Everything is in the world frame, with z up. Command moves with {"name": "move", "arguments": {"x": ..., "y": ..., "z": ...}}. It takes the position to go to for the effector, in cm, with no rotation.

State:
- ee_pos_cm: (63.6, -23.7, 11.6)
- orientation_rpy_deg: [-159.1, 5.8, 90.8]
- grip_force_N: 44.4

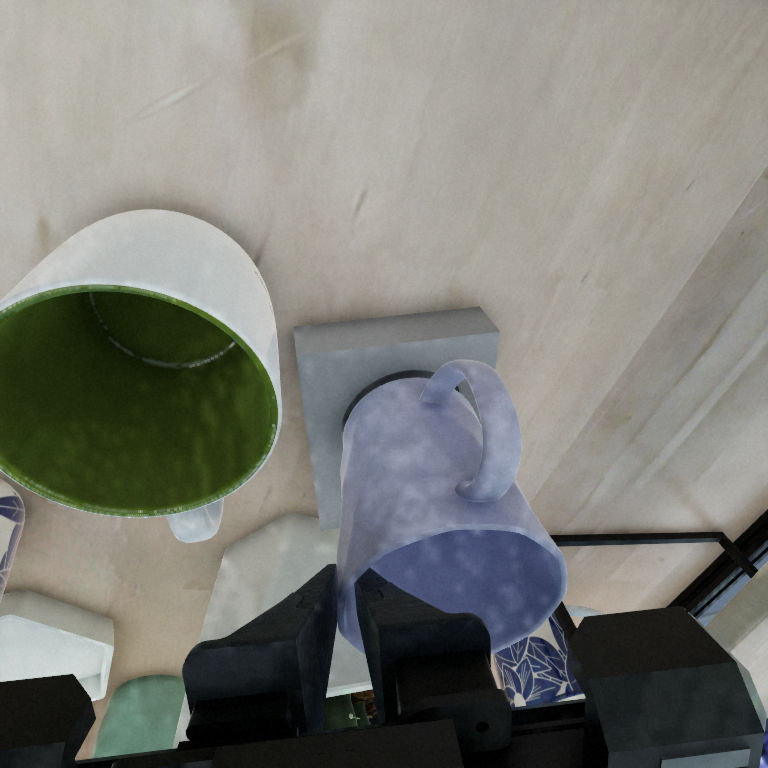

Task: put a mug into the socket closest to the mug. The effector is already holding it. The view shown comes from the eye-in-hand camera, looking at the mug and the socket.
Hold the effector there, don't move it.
{"name": "move", "arguments": {"x": 63.6, "y": -23.7, "z": 11.6}}
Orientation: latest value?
[-159.1, 5.8, 90.8]
